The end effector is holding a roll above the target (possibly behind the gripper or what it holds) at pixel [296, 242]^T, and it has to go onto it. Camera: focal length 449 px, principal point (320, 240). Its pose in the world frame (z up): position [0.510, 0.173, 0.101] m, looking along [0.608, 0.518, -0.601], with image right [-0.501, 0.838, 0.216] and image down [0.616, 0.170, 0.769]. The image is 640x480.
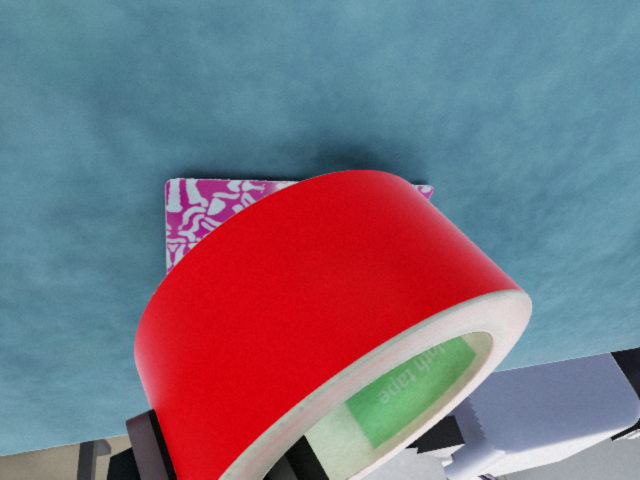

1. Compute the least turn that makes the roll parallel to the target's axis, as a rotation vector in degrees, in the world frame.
[14, 11, 0]
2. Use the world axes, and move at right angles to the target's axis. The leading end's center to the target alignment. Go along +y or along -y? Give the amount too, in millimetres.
4.4 mm +y
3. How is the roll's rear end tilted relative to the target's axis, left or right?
right
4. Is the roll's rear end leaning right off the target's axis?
yes
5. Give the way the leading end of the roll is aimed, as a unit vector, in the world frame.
[0.19, -0.24, -0.95]
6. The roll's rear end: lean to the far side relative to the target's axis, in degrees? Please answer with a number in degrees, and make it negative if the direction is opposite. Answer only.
-1
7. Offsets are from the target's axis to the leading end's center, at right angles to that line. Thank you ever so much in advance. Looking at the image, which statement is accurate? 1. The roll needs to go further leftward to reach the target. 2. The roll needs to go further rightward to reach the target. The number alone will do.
2
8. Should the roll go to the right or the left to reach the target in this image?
The right
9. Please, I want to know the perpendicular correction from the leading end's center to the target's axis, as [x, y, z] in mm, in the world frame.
[0.2, 4.4, 0.0]
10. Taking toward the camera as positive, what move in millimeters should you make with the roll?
-2.8 mm
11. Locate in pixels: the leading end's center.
(299, 301)
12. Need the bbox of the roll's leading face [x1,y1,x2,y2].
[134, 168, 425, 400]
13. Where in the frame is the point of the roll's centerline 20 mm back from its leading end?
(331, 351)
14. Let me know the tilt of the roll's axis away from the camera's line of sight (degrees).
61
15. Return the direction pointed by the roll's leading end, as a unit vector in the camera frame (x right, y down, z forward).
[-0.50, -0.65, 0.56]
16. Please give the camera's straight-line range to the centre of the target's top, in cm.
16.1 cm
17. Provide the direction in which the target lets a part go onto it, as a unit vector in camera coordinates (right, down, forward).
[-0.22, -0.77, 0.60]
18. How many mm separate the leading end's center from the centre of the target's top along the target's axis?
25.4 mm
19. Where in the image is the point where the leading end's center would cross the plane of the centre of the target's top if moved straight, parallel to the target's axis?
(285, 239)
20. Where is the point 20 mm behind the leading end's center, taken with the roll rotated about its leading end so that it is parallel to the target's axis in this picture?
(311, 359)
